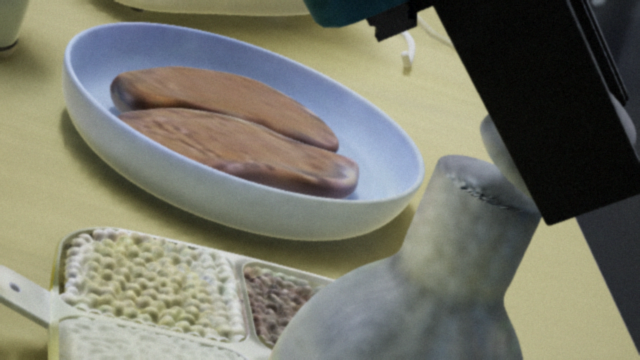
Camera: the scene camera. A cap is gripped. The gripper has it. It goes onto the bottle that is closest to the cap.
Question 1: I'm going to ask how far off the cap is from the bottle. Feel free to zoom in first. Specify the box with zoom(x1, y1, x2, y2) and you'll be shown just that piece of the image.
zoom(400, 50, 640, 290)
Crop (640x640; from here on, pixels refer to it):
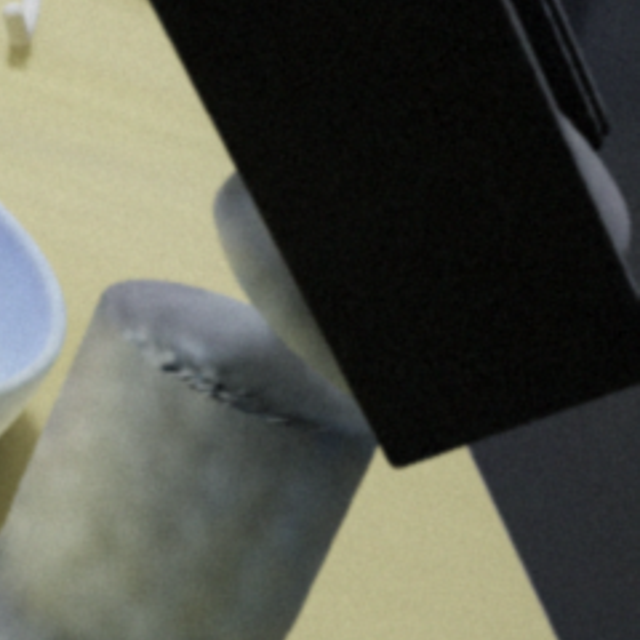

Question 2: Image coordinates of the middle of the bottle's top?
(245, 356)

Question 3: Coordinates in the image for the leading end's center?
(334, 308)

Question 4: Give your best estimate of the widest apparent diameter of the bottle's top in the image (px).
315

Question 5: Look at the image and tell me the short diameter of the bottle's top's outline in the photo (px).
104

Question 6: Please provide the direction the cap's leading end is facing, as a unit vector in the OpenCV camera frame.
[-0.58, 0.66, 0.48]

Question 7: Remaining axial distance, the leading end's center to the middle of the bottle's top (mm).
5.9 mm

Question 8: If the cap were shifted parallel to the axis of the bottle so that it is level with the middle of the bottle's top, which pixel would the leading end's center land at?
(307, 367)

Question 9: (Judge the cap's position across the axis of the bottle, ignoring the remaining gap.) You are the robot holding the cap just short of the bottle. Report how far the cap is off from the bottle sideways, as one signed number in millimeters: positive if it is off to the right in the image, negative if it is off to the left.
+5.3 mm

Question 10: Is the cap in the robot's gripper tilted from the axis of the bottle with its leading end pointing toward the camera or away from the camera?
Away

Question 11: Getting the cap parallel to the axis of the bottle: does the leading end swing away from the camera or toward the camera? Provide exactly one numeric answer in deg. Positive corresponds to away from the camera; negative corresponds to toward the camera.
-6

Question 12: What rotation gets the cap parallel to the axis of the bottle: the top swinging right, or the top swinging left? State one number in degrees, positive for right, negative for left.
-18

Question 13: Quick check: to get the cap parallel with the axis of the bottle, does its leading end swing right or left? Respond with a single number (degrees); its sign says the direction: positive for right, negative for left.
18

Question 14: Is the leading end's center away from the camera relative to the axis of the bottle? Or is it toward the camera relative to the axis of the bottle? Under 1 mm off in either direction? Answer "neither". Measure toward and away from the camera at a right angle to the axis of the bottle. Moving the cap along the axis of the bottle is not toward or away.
Away

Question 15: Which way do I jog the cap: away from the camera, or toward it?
toward
